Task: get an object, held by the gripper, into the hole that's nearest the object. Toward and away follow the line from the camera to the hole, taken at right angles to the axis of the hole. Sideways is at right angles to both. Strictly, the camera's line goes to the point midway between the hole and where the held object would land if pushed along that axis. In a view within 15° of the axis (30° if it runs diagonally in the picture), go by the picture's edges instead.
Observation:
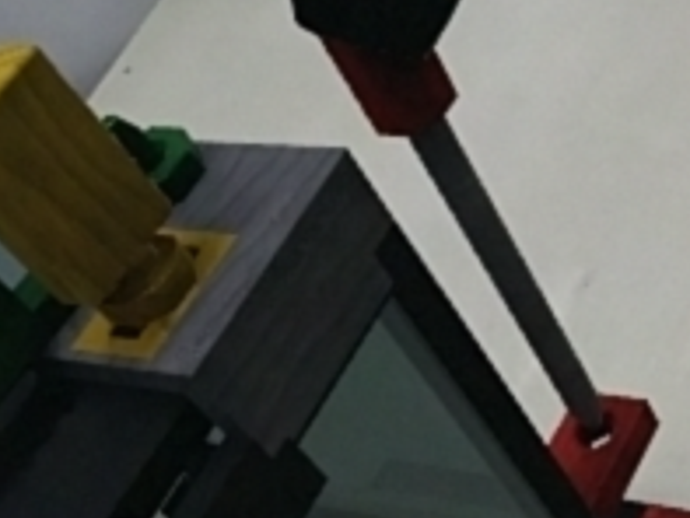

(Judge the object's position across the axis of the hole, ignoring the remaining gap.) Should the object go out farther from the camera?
Yes
